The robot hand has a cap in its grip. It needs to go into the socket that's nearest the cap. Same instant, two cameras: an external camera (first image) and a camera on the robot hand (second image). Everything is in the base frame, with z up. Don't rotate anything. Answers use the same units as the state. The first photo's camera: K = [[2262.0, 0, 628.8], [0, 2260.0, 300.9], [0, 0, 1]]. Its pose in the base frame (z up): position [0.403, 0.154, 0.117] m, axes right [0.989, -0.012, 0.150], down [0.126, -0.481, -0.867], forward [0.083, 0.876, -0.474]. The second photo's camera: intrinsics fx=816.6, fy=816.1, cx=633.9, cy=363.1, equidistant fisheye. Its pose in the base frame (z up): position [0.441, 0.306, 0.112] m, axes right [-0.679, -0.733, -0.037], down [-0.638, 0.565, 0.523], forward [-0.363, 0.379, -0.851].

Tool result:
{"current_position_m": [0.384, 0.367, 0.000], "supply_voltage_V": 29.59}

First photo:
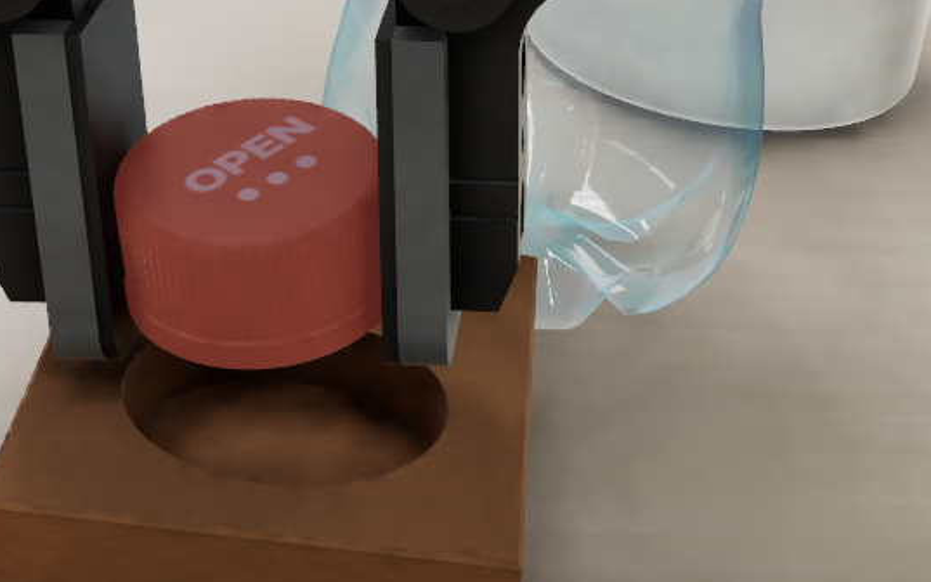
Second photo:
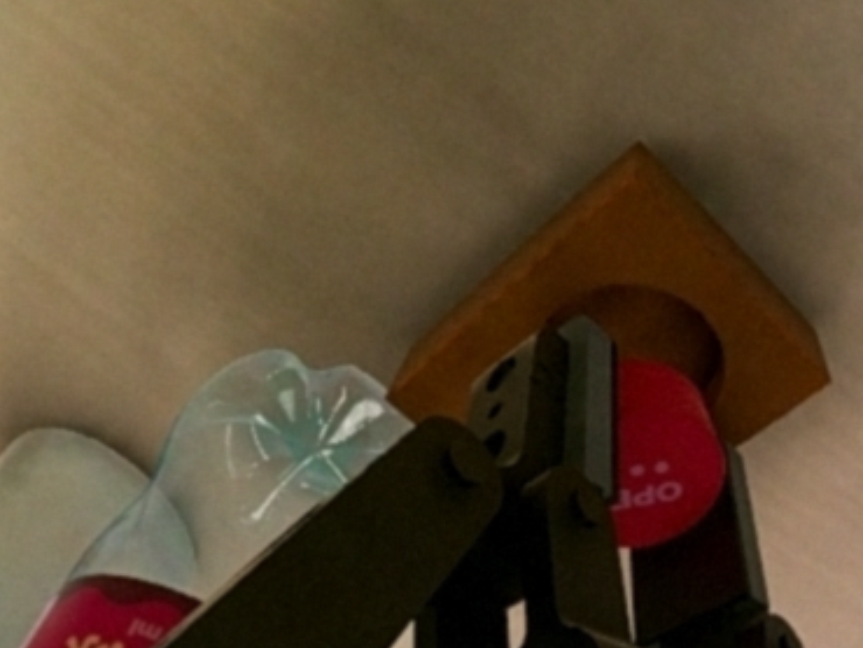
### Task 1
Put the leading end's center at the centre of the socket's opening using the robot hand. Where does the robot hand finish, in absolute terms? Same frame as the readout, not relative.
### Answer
[0.388, 0.363, -0.011]
